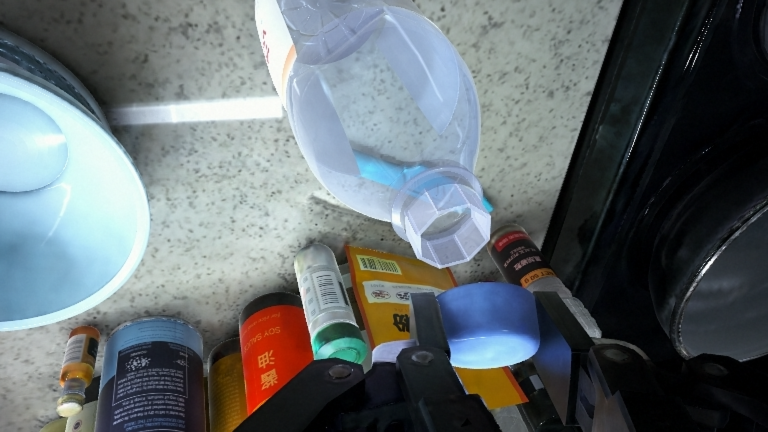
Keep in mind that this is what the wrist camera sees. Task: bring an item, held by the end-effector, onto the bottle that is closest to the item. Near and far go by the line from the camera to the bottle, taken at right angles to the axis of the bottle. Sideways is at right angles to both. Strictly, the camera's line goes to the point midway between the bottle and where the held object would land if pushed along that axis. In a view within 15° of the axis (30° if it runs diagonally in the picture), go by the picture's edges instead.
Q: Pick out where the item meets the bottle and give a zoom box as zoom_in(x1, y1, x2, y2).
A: zoom_in(320, 140, 590, 410)
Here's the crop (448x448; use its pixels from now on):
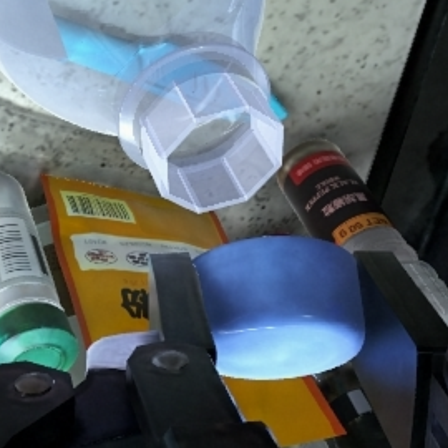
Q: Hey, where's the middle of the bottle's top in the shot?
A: (222, 161)
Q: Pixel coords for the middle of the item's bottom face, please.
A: (267, 273)
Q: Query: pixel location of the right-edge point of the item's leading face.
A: (356, 259)
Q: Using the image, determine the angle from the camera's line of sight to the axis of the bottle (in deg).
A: 46
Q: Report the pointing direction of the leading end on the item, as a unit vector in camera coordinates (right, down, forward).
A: [-0.01, -0.84, 0.55]
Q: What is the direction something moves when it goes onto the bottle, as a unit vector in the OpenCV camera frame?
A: [-0.27, -0.60, 0.75]
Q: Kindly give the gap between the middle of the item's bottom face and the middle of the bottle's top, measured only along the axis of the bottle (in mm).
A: 19.6
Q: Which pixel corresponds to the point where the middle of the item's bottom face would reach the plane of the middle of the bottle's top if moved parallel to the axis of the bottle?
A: (228, 202)
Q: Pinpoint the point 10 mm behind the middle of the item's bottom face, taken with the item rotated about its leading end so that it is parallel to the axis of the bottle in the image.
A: (290, 314)
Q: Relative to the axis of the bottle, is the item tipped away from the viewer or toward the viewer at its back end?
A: away
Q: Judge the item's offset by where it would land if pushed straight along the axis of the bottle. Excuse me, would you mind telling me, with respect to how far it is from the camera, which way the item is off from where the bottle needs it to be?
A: Too far from the camera
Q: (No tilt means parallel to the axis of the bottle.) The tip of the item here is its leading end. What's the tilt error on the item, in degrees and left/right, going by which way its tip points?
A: 20° right
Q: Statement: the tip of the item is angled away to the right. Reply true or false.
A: true
